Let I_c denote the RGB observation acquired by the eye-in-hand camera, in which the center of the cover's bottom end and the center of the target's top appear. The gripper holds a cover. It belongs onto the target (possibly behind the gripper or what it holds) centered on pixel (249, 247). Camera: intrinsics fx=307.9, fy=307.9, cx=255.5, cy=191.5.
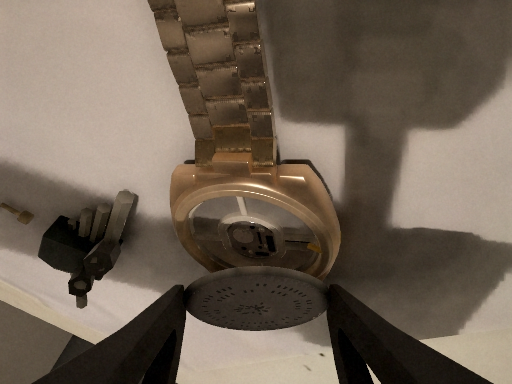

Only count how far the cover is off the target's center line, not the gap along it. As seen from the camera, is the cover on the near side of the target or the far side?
far
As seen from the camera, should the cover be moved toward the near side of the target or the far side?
near
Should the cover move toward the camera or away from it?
toward
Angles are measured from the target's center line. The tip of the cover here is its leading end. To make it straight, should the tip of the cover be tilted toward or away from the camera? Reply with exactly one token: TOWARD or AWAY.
AWAY
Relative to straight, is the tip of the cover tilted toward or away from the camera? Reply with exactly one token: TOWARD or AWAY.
TOWARD
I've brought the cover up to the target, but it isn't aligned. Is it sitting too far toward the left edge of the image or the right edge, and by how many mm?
The right edge, 6.7 mm
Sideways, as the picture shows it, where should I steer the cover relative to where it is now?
Further left
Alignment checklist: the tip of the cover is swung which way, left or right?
left
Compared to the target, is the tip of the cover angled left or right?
Left.
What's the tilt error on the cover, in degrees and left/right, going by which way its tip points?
13° left
